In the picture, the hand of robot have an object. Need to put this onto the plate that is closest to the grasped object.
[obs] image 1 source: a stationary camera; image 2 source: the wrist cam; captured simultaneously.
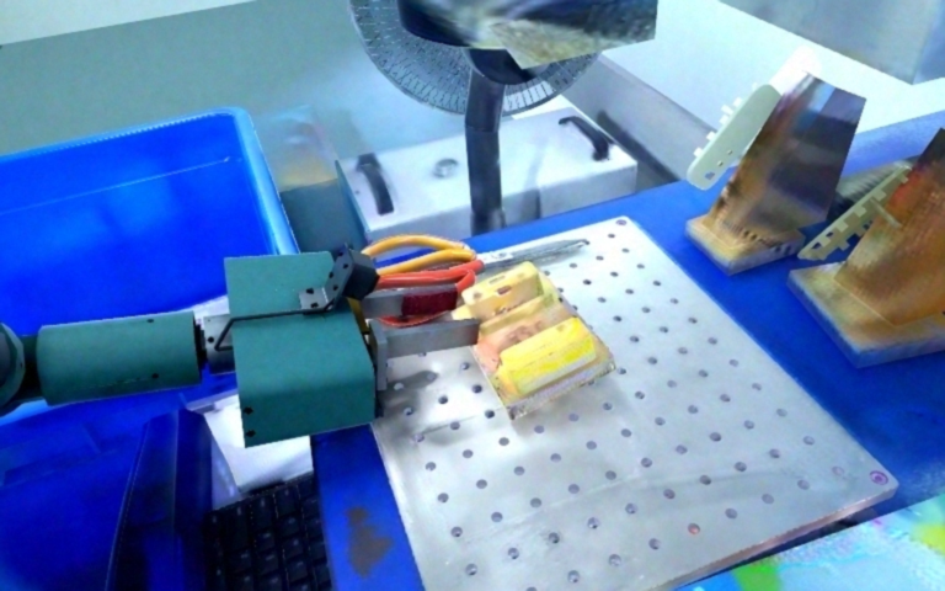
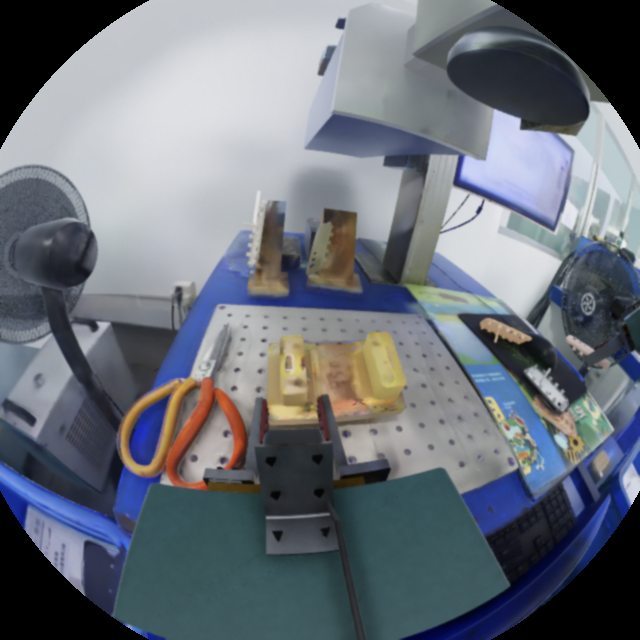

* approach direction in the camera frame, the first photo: [0.07, 0.77, 0.63]
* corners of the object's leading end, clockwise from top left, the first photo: (454, 323), (544, 280), (618, 369), (511, 422)
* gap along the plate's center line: 17.6 mm
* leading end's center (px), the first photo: (529, 344)
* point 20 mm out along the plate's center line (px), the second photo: (350, 366)
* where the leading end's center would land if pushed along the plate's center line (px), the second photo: (329, 395)
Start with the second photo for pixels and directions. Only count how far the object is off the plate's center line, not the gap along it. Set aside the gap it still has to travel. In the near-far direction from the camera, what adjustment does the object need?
Move it farther from the camera.
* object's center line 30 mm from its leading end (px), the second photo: (337, 363)
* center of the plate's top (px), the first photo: (564, 373)
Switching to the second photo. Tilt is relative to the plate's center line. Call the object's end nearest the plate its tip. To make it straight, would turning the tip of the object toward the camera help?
Yes
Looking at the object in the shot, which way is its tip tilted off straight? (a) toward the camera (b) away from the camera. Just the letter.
b
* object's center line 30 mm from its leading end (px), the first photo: (518, 312)
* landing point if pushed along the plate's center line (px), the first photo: (529, 363)
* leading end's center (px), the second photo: (332, 382)
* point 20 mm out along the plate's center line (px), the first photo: (565, 352)
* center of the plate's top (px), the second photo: (345, 380)
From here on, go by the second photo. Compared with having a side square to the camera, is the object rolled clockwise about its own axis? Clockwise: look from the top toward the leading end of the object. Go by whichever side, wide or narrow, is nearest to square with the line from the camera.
no
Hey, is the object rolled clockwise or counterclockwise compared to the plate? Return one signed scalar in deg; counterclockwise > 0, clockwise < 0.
0
